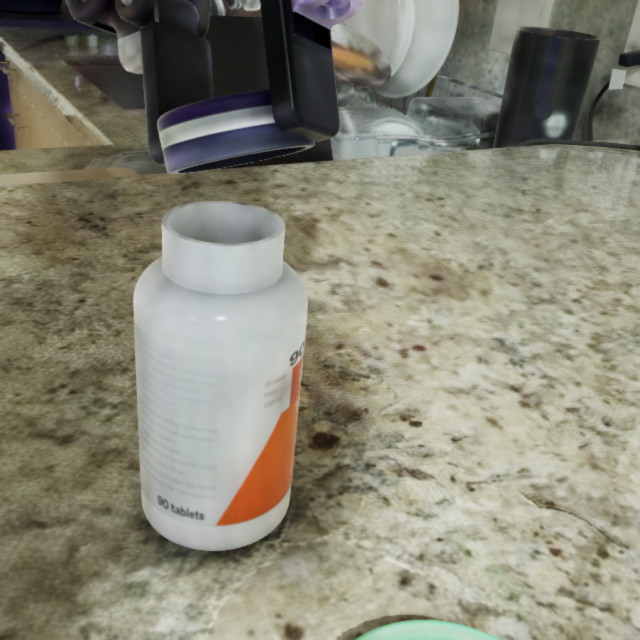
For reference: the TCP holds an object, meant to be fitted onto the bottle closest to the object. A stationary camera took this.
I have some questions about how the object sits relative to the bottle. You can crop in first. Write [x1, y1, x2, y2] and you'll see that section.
[100, 110, 350, 360]
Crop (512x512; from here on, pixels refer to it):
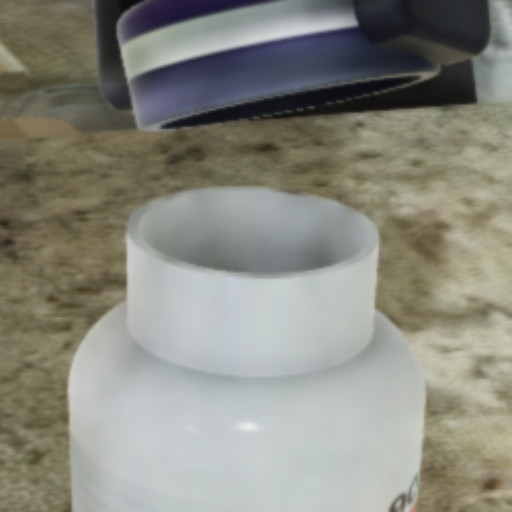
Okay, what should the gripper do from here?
Tilt the object's top 14° to the right and 20° nearer to the camera, pivoting on its leading end. Shift the object 4.3 mm to the left. Then guide it straight on.
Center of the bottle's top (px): (254, 229)
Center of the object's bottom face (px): (291, 102)
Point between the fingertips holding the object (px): (294, 88)
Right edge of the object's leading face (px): (440, 74)
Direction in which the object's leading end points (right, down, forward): [0.19, 0.97, 0.18]
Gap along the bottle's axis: 17.7 mm
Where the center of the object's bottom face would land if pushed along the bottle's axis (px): (286, 230)
